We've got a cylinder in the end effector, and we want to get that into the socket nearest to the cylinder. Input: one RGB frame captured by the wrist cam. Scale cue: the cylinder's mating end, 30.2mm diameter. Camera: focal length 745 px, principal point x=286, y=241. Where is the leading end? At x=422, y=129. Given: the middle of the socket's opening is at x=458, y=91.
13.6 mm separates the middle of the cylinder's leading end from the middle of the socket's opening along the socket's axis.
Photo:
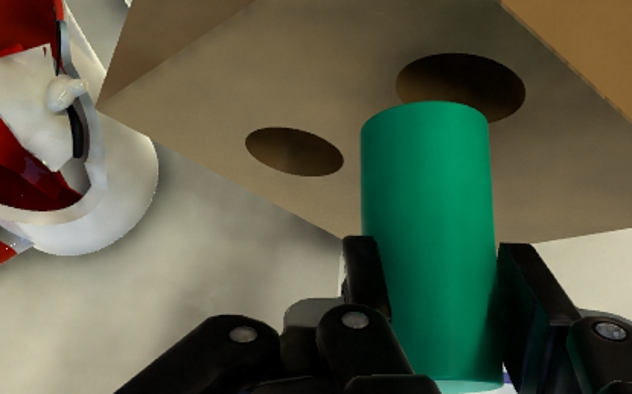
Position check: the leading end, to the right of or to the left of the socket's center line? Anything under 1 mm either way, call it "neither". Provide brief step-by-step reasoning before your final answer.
Leading end at x=422, y=129, socket at x=458, y=91
Gap along the axis ≈ 13.6 mm
Pushed straight in, it lands at x=431, y=81
Its miss has a component of 29.1 px left
Scale that way ≈ 4.12 px/mm
Offset = 29.1 / 4.12 = 7.1 mm
=> left
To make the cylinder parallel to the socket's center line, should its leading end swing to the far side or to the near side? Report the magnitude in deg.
far side, 5 deg
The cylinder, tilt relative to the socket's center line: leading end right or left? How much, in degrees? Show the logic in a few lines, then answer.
Leading end at x=422, y=129
50 mm back along its center line: x=432, y=336
If it were straight, that would be at x=388, y=328
The difference has a component of 44.8 px right
At about 4.66 px/mm, that's 44.8 / 4.66 = 9.6 mm
Its tail end leans asin(9.6 / 50) = 11° that way, so its leading end points left
=> left, 11 deg
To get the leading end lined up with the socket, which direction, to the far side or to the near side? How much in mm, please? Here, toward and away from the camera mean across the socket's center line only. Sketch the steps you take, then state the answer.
Leading end at x=422, y=129, socket at x=458, y=91
Gap along the axis ≈ 13.6 mm
Pushed straight in, it lands at x=431, y=81
Its miss has a component of 7.1 px to the near side
Scale that way ≈ 2.29 px/mm
Offset = 7.1 / 2.29 = 3.1 mm
=> far side, 3.1 mm
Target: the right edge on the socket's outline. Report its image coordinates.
x=524, y=100
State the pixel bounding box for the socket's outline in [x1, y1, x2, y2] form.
[395, 53, 525, 125]
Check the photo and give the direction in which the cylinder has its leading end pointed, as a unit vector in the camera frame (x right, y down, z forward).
[0.01, -0.96, 0.29]
